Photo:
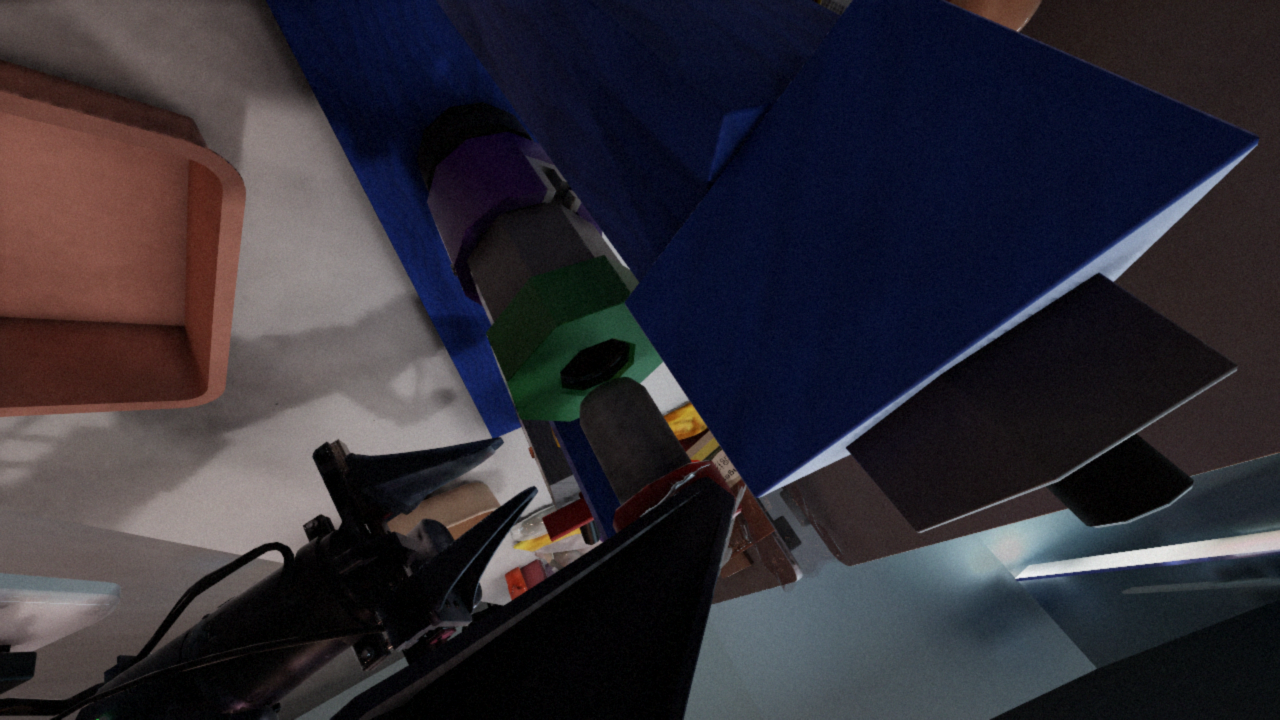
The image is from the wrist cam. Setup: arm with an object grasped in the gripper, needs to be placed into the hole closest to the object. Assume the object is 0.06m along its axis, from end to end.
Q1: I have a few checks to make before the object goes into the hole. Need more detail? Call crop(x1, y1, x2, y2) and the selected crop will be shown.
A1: crop(490, 300, 710, 520)
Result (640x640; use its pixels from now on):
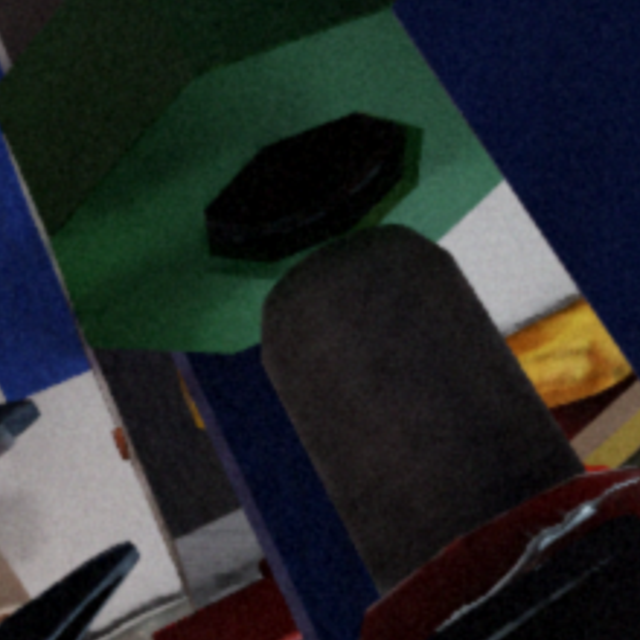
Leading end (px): (341, 279)
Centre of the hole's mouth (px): (313, 197)
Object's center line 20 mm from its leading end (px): (423, 423)
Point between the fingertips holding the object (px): (598, 592)
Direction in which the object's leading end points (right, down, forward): [-0.48, -0.75, 0.45]
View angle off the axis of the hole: 60.6 degrees
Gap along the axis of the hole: 0.0127 m
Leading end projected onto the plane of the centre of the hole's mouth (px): (295, 197)
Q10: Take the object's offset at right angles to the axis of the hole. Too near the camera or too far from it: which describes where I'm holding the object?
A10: Too near the camera.
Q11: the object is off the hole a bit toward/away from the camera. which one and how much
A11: toward, 2.4 mm
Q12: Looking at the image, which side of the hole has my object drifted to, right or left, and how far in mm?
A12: Left, 1.9 mm
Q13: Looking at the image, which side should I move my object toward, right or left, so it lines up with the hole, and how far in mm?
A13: Right, 1.9 mm
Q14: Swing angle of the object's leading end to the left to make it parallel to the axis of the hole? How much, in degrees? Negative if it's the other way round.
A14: -0.2
